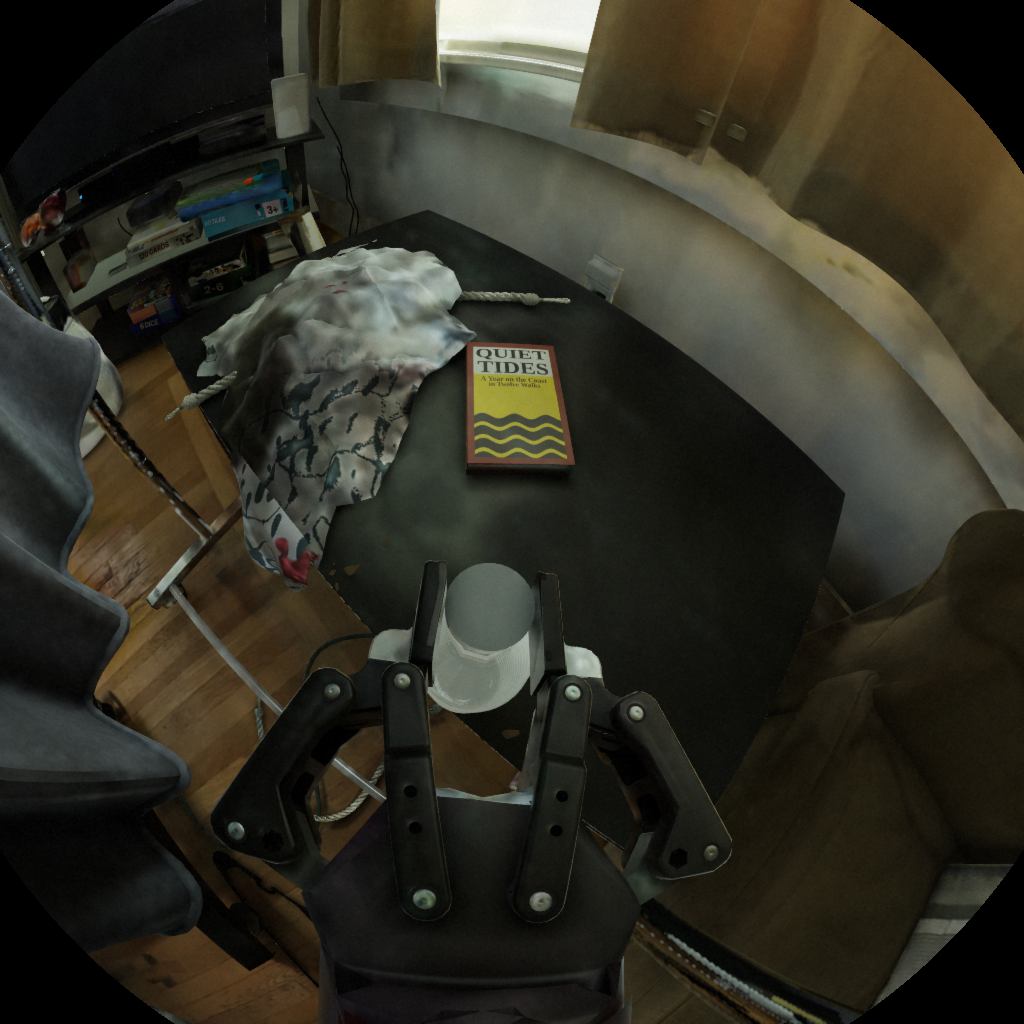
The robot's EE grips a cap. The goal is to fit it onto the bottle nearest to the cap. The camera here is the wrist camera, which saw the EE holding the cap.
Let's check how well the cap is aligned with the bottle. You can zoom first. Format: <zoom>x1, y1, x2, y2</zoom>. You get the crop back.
<zoom>420, 570, 570, 720</zoom>
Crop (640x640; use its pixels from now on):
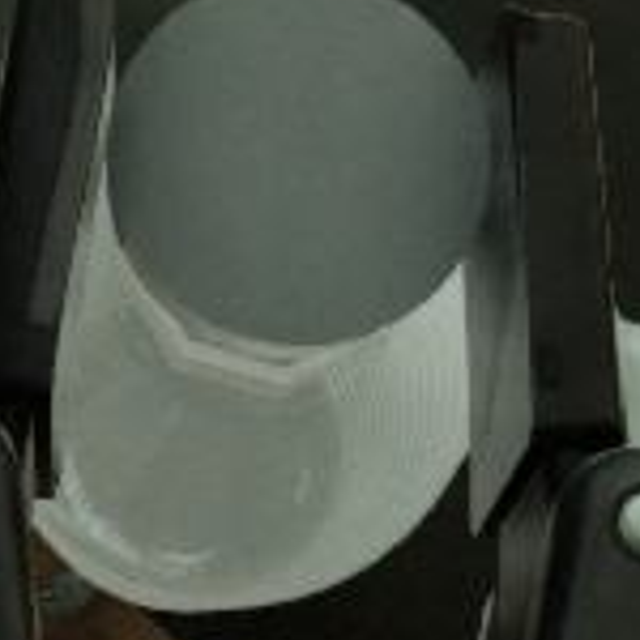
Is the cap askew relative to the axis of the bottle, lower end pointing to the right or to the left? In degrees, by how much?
0°
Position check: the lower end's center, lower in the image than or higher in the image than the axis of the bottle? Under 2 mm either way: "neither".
higher
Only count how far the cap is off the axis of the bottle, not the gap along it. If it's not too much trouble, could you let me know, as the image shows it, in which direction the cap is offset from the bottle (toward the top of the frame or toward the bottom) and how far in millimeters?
Toward the top of the frame, 4 mm
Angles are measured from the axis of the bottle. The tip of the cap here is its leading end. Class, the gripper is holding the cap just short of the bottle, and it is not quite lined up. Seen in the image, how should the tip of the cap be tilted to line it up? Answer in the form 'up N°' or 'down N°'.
down 4°
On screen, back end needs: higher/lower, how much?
Higher, 4°
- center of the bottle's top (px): [268, 241]
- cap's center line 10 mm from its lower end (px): [297, 158]
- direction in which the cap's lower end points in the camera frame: [-0.14, 0.40, 0.91]
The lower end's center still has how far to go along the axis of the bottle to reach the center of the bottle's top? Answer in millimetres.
Hard to tell from nearly end-on: about 0 to 13 mm. A look from the side would settle it.
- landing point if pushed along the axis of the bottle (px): [282, 192]
